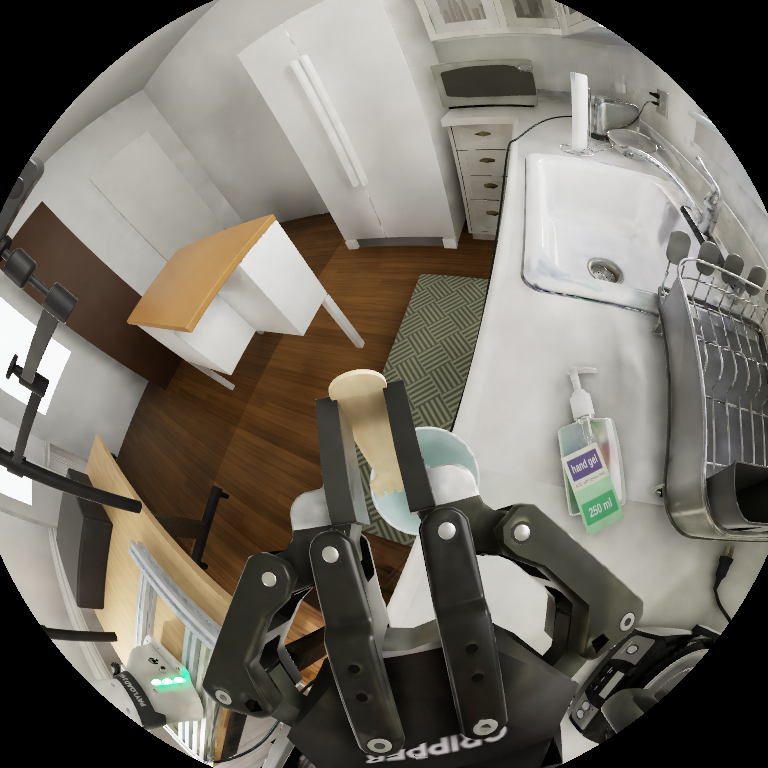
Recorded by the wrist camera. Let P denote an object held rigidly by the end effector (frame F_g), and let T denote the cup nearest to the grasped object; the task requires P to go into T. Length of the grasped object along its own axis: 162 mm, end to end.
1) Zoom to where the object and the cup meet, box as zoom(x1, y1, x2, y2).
zoom(300, 330, 570, 600)
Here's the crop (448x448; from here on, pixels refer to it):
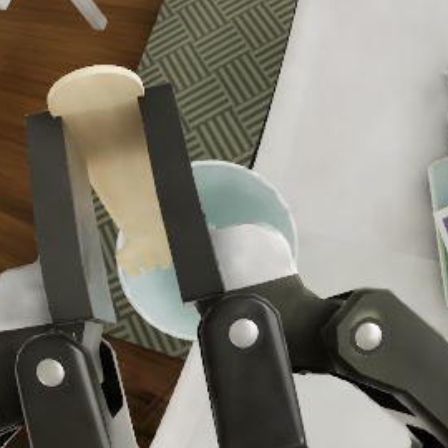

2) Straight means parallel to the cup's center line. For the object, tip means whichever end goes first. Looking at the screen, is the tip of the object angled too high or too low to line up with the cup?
Too low

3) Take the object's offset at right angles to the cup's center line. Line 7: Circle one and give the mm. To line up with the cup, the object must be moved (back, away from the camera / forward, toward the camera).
Forward, toward the camera, 13.3 mm

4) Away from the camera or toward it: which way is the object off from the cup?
away

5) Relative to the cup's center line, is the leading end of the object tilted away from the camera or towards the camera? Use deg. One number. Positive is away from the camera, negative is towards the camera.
8.5

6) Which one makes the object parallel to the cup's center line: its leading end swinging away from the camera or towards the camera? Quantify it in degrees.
8.5° towards

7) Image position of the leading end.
(158, 270)

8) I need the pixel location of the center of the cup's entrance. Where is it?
(203, 248)

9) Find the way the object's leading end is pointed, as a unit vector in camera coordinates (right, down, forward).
[0.11, 0.54, 0.84]

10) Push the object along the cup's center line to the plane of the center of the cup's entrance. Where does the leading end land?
(161, 271)
